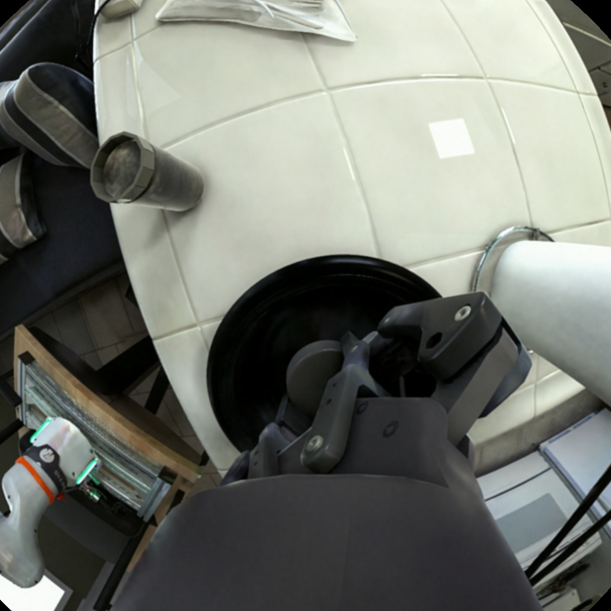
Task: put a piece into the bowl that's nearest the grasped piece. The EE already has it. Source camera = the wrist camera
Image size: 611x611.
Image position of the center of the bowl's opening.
[343, 400]
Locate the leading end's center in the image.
[325, 375]
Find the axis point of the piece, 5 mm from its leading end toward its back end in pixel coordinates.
[326, 379]
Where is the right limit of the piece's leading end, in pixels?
[362, 368]
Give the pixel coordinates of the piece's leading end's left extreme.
[286, 381]
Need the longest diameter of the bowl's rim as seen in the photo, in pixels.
230
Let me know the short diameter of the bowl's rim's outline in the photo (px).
198
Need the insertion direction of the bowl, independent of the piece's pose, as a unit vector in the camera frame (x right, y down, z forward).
[0.05, -0.26, 0.97]
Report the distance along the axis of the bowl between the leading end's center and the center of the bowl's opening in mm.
6.8 mm
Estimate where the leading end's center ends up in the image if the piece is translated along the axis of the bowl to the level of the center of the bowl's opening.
[324, 370]
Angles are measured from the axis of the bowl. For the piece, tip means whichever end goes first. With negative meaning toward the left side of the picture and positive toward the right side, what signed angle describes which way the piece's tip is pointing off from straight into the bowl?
-6.2°
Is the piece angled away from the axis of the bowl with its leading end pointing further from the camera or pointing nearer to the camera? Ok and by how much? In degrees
2.1° nearer
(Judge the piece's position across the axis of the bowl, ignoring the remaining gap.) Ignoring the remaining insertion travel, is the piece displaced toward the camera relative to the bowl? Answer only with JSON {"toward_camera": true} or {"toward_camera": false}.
{"toward_camera": true}
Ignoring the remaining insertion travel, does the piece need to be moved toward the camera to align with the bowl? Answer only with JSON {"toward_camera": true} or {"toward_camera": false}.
{"toward_camera": false}
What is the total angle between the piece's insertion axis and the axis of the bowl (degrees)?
6.6
